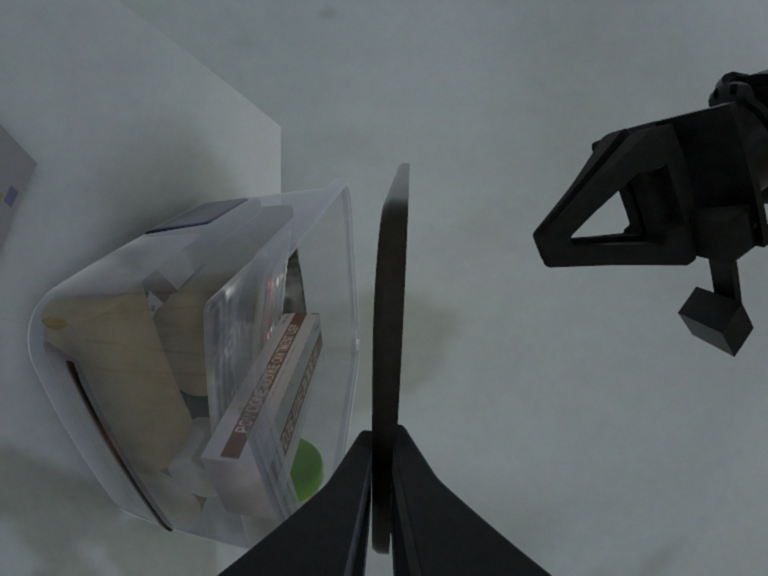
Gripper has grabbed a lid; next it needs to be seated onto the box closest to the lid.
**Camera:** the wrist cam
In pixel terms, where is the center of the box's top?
(337, 340)
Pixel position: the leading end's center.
(390, 316)
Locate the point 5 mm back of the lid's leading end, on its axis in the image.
(400, 317)
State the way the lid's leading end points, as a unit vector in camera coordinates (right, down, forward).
[-1.00, -0.05, 0.05]
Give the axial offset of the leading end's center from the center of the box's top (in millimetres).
23.7 mm
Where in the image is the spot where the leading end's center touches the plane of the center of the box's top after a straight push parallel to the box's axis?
(339, 317)
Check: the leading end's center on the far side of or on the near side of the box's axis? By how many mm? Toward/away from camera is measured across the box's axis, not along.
Unclear from this view: probably between 4.0 mm to the near side and 9.0 mm to the far side. A closer look or another angle would help.
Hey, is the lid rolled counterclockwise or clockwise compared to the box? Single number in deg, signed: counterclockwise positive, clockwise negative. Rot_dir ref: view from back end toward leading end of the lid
-1
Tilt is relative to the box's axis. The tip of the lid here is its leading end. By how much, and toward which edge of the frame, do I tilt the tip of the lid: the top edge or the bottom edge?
4° toward the bottom edge
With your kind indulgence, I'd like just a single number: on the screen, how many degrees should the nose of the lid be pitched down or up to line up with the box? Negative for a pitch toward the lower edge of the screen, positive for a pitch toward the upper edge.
-4°
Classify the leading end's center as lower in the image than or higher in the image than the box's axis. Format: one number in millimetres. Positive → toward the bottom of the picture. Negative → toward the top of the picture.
-10.9
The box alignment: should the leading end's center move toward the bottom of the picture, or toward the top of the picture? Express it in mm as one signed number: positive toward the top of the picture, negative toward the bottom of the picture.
-10.9
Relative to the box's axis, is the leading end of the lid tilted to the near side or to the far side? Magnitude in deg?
Far side, 1 deg
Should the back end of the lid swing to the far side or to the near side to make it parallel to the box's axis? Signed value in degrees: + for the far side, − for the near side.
1
